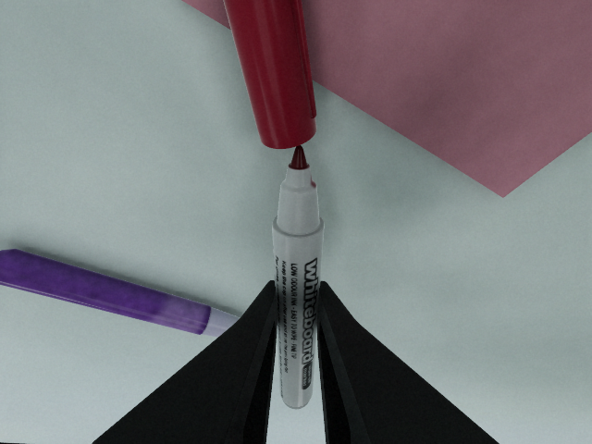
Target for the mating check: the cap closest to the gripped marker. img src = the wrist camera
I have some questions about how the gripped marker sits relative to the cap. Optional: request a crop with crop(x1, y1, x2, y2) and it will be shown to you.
crop(220, 100, 370, 250)
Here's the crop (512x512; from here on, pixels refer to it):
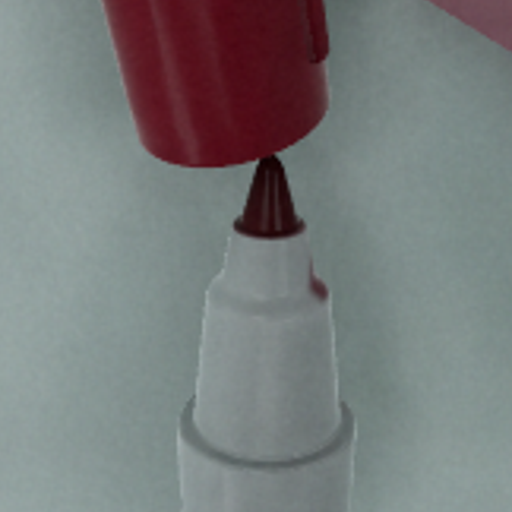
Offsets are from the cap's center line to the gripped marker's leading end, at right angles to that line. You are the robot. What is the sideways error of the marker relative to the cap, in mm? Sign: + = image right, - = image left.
+2.3 mm
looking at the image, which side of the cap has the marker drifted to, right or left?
right
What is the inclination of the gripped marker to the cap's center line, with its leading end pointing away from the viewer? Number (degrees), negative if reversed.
11.2
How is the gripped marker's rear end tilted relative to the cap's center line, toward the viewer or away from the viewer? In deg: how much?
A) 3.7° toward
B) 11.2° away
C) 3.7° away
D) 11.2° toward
D
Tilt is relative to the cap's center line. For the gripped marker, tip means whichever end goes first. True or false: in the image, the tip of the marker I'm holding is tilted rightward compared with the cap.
True
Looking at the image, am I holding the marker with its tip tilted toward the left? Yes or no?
No
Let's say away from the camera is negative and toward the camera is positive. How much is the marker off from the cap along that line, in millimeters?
+3.3 mm
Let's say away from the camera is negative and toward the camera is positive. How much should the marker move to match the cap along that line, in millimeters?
-3.3 mm
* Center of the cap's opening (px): (233, 114)
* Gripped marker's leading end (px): (270, 150)
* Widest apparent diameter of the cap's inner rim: 173 px
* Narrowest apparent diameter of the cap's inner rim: 85 px
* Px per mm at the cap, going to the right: 12.6
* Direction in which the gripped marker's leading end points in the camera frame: [0.01, -0.84, -0.55]
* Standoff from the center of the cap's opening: 1.9 mm
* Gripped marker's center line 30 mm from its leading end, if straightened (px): (320, 416)
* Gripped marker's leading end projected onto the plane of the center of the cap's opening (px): (266, 129)
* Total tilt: 16.0°
